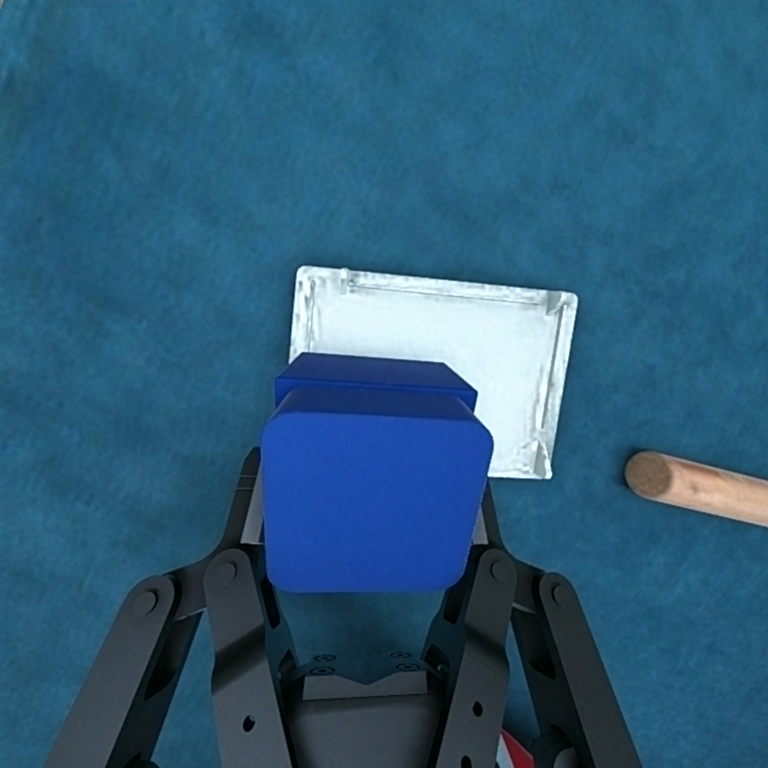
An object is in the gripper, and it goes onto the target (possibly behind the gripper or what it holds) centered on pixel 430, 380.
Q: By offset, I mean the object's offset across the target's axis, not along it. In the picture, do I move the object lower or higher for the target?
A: Move it higher in the picture.
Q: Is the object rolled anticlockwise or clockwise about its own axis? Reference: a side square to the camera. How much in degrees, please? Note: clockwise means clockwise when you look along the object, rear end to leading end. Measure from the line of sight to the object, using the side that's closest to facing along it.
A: 8 degrees clockwise
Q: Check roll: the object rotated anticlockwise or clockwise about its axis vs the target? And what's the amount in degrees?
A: 0 degrees
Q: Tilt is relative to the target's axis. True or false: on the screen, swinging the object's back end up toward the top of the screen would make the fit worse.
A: False
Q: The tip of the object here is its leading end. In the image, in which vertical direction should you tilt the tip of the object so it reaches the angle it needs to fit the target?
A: Down
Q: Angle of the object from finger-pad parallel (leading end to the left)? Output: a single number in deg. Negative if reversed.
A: 0
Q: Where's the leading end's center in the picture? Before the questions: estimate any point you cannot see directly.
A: (369, 422)
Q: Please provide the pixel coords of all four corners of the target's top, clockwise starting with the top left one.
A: (288, 262), (579, 293), (549, 479), (281, 468)
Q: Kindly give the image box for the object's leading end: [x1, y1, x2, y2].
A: [300, 351, 445, 481]
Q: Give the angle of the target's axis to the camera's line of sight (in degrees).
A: 16
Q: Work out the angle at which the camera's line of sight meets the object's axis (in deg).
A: 26
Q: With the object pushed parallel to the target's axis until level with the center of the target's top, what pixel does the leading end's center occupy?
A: (368, 416)
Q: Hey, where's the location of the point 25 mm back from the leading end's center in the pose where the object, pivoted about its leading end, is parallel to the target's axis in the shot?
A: (371, 440)
